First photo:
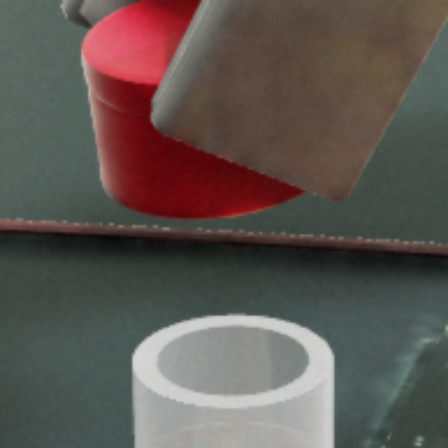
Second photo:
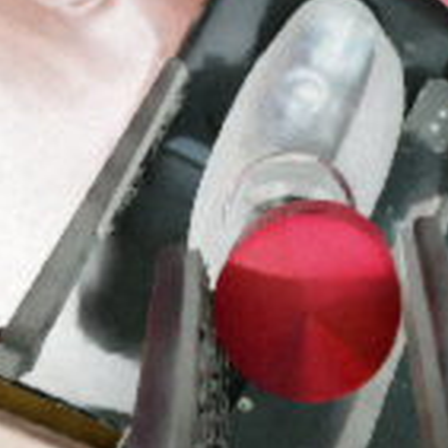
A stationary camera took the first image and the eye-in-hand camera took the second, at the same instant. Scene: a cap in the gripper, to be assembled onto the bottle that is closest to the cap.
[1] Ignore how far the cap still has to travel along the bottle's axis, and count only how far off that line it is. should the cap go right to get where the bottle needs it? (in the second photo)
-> no

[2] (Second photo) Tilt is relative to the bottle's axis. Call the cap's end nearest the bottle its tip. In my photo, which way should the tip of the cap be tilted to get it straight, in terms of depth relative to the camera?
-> Toward the camera

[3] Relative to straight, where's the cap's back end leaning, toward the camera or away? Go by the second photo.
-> It's leaning toward the camera.
